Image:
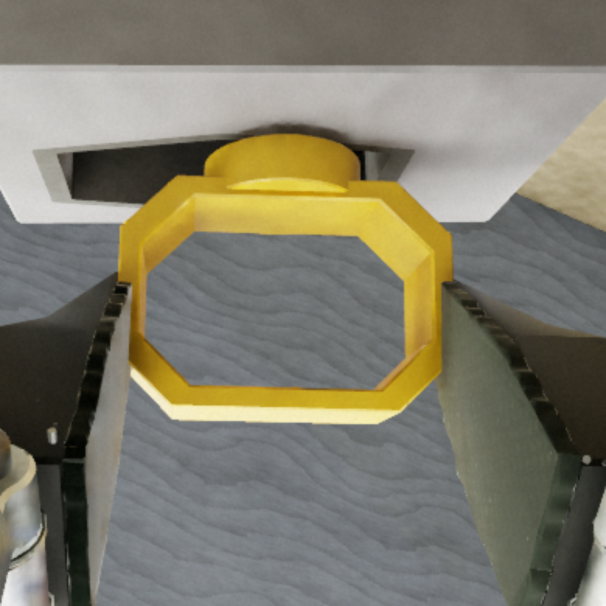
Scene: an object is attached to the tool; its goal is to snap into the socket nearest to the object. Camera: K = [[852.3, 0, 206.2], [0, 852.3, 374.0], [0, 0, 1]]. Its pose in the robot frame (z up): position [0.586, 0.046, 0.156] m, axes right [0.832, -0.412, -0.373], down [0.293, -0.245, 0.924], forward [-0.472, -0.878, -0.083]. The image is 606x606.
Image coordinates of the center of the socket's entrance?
(222, 177)
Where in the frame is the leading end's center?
(281, 167)
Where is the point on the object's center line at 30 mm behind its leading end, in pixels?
(280, 356)
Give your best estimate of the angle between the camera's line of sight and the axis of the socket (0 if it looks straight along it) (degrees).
66°
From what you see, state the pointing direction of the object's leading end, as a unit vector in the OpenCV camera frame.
[0.02, -0.99, 0.16]
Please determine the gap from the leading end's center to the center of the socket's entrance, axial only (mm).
1 mm
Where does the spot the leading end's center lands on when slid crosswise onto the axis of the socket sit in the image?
(222, 186)
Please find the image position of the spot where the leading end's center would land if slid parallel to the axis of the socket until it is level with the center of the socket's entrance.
(281, 158)
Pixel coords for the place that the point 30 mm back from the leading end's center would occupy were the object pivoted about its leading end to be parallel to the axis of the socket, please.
(287, 355)
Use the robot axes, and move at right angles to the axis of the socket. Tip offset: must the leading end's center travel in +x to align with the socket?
No
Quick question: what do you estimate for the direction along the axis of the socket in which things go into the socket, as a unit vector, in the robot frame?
[-0.38, 0.08, -0.92]
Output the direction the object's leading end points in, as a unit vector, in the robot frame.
[-0.35, 0.09, -0.93]
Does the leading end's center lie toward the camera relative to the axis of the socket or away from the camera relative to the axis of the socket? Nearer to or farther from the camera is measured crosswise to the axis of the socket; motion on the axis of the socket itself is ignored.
Toward
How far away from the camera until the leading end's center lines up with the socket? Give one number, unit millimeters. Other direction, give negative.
7
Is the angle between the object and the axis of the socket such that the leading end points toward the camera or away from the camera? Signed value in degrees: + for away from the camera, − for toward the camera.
-1
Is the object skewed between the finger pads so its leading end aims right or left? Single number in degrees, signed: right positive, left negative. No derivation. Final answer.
-1
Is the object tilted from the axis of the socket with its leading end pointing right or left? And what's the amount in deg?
Right, 2°
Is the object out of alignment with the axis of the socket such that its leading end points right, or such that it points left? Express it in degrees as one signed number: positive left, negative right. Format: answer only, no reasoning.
-2
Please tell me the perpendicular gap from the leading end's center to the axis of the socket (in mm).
12 mm
